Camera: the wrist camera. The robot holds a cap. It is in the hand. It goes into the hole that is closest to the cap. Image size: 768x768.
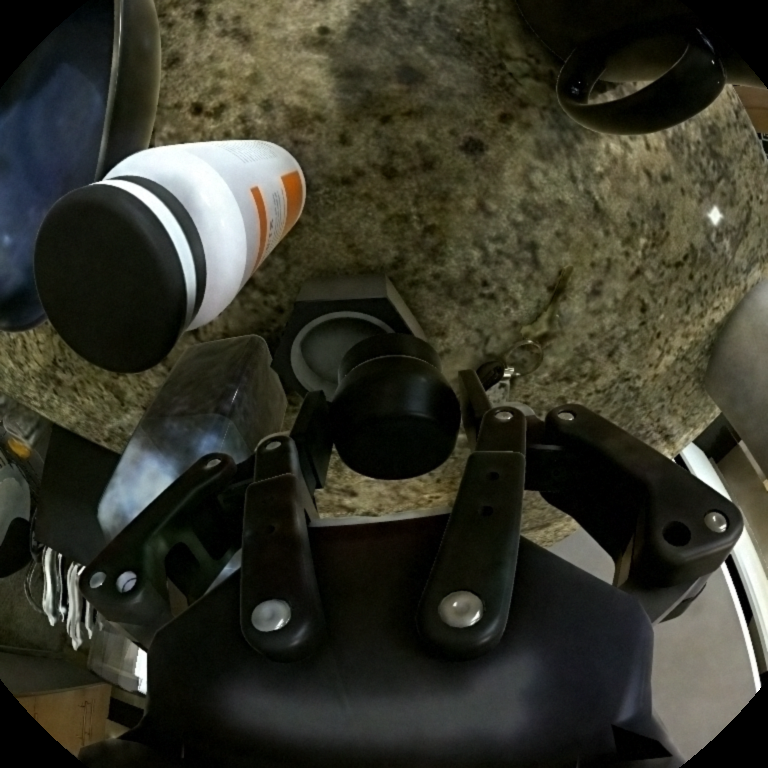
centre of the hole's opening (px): (347, 362)
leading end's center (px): (390, 375)
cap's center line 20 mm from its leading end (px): (393, 408)
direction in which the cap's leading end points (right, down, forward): [-0.05, -0.69, 0.72]
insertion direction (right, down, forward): [-0.03, -0.65, 0.76]
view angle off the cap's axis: 43 degrees
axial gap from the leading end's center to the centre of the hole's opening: 8.4 mm
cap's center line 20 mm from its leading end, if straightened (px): (393, 406)
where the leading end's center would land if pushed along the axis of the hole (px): (389, 364)
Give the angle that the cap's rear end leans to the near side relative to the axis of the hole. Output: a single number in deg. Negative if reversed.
-4
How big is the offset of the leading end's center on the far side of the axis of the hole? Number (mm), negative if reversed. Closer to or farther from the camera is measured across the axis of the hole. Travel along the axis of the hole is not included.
0.7
